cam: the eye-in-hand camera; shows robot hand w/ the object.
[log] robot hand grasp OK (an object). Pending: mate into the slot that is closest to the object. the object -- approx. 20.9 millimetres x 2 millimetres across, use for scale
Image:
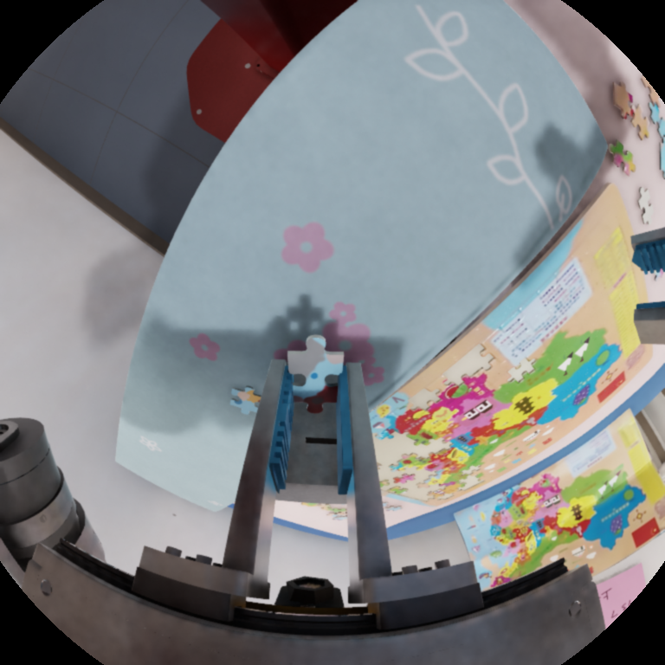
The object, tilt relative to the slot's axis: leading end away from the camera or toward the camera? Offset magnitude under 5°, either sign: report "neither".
neither

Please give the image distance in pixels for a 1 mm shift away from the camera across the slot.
1.6

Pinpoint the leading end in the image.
(314, 412)

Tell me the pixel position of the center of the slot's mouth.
(327, 441)

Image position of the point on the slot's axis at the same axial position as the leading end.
(328, 414)

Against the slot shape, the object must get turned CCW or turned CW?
CW

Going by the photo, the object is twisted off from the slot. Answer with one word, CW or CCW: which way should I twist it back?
CW

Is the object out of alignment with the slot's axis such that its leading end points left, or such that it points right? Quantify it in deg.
left, 1°

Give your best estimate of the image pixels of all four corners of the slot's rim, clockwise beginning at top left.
(305, 437), (349, 439), (349, 444), (305, 442)

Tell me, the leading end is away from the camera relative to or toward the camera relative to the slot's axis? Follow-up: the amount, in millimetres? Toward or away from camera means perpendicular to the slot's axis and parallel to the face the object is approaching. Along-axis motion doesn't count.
away, 1.4 mm

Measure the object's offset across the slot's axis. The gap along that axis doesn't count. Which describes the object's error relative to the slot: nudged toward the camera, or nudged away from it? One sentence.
It's nudged away from the camera.

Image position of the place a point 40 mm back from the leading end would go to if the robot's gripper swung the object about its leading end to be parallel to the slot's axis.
(314, 341)

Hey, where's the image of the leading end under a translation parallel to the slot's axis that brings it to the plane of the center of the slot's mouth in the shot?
(315, 438)

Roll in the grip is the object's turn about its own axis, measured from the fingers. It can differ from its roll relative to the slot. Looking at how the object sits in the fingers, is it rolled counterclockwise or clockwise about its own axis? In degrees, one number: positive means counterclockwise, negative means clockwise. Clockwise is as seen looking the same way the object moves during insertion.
2
